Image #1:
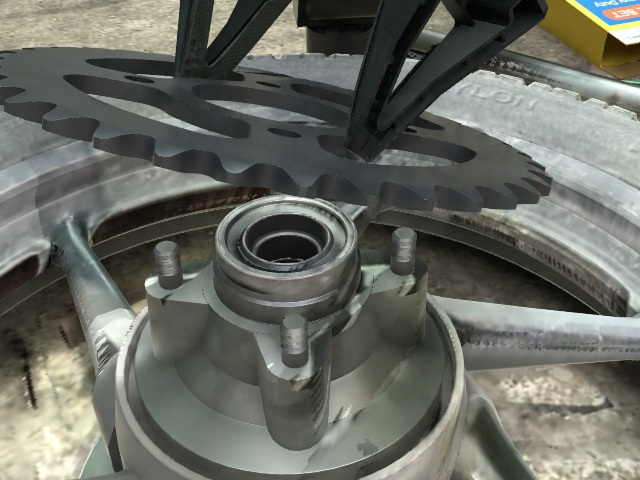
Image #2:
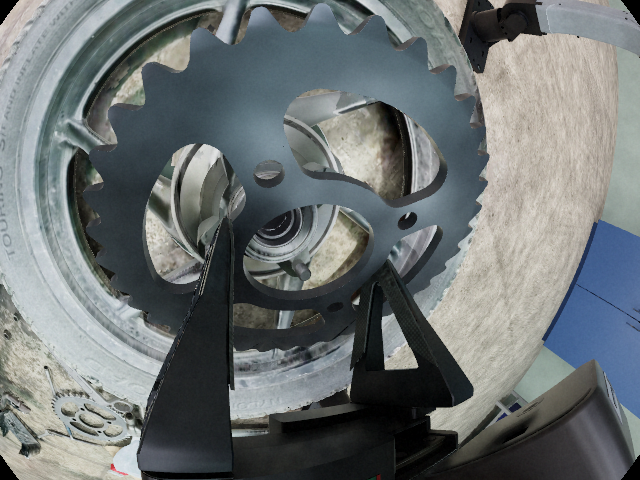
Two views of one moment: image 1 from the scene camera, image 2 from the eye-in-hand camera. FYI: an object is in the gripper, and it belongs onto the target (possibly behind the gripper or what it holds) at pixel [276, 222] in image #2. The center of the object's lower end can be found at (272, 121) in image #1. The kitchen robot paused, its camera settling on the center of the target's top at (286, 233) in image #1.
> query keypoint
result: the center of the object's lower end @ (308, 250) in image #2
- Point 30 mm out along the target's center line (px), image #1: (283, 167)
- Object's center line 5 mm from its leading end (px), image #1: (274, 107)
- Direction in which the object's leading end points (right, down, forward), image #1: [-0.20, 0.93, 0.31]
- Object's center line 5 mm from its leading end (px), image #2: (310, 258)
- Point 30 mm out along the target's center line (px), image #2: (290, 239)
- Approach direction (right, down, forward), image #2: [-0.37, -0.35, 0.86]
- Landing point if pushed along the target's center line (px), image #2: (281, 220)
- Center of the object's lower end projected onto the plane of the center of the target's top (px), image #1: (277, 233)
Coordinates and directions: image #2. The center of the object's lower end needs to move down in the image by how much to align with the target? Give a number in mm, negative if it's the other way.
1.0
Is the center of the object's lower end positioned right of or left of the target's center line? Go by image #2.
Right
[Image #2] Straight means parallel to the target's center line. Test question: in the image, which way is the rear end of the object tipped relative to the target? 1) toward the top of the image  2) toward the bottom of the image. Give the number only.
2
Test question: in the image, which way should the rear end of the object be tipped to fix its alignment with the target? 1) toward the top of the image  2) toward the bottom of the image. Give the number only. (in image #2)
1
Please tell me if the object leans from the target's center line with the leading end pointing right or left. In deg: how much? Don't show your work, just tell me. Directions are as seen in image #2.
Right, 6°
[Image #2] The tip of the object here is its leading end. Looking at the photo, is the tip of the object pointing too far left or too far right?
It's pointing too far right.
